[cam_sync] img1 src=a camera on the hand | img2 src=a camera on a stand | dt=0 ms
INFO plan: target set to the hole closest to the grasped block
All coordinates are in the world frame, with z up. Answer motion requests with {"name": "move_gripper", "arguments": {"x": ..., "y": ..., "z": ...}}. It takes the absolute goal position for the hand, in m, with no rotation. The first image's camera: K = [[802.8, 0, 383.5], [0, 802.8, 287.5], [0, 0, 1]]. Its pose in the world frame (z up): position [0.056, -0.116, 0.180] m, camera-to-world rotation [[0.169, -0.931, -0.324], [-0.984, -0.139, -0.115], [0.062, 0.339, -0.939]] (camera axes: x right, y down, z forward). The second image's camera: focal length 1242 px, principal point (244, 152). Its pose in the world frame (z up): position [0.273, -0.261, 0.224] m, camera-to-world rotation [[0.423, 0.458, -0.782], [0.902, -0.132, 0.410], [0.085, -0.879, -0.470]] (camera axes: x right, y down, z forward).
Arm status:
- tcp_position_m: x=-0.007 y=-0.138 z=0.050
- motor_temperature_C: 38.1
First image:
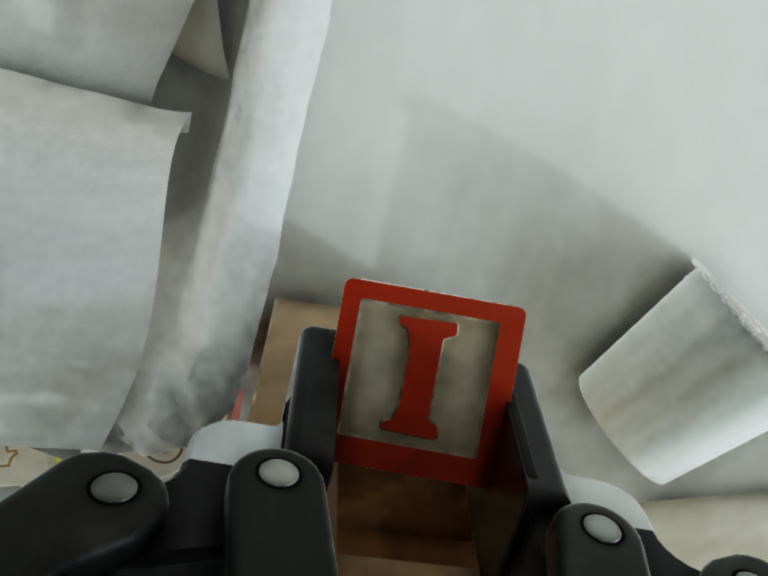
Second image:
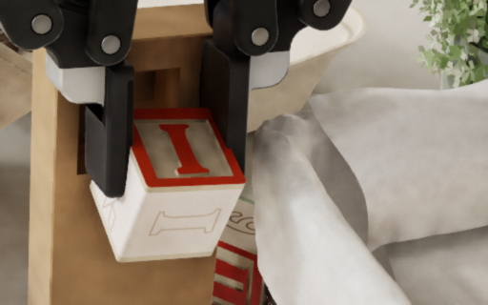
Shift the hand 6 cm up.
{"name": "move_gripper", "arguments": {"x": -0.007, "y": -0.138, "z": 0.110}}
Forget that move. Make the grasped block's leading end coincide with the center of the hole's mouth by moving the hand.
{"name": "move_gripper", "arguments": {"x": -0.014, "y": -0.142, "z": 0.055}}
